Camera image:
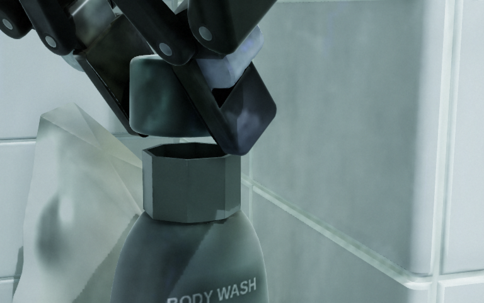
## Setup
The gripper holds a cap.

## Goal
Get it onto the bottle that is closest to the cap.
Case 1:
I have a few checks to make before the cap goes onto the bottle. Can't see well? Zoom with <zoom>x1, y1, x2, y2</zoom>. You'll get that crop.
<zoom>90, 30, 280, 220</zoom>
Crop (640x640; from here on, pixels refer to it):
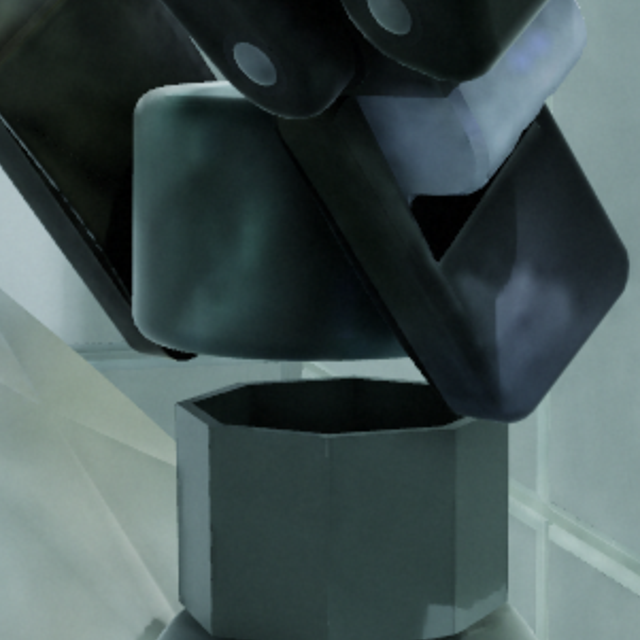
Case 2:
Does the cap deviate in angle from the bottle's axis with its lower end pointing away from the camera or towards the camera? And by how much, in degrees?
towards, 1 degree
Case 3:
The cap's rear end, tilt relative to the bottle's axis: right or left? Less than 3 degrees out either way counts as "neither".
neither
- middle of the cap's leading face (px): (328, 337)
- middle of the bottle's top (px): (340, 403)
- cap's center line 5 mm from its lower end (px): (329, 284)
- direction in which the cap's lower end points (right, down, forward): [-0.02, 0.99, 0.17]
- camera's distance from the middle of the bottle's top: 24.5 cm
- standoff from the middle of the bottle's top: 7 mm
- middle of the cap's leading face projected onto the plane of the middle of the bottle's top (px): (329, 405)
